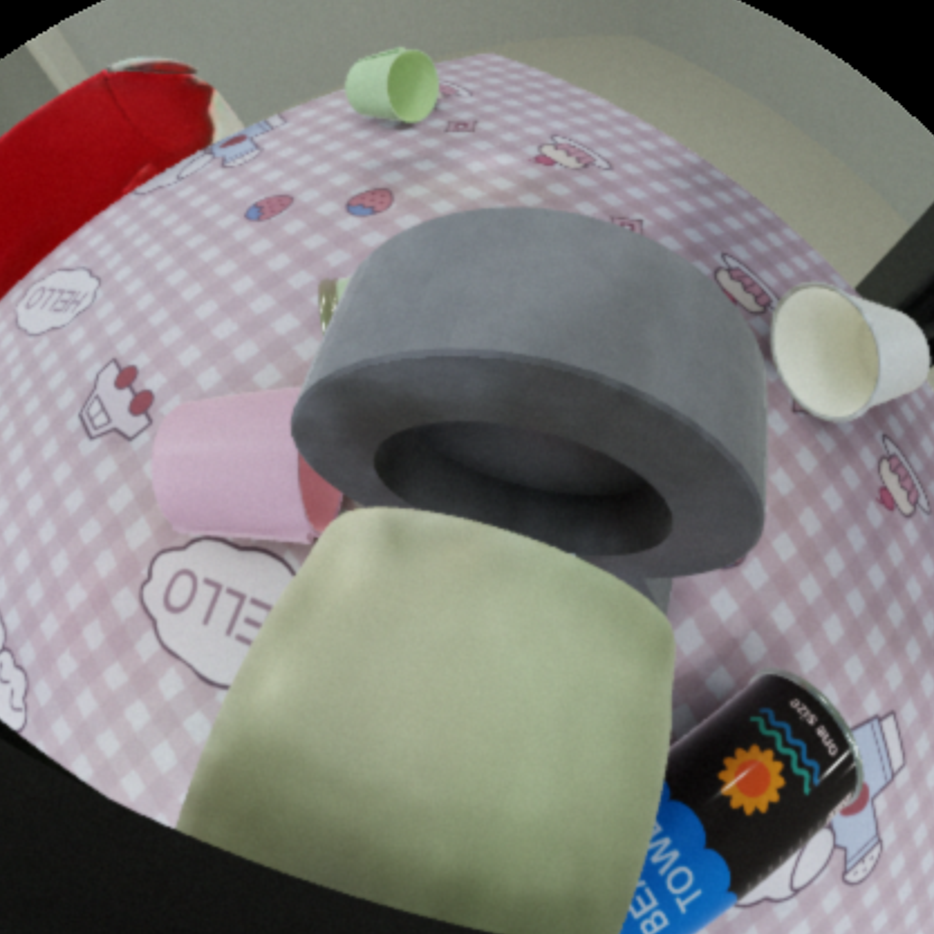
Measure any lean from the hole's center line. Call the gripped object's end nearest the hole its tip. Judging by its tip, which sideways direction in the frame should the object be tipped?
Left
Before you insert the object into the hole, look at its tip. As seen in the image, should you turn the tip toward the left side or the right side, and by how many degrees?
The left side, 5 degrees
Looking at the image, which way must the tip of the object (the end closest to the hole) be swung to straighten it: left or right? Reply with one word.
left
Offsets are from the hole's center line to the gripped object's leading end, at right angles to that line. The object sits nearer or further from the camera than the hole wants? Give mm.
Nearer, 29.7 mm.
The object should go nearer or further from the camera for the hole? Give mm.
Further, 29.7 mm.
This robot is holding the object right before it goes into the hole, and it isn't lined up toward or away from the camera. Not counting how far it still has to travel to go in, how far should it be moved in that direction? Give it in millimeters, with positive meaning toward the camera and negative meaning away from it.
-29.7 mm
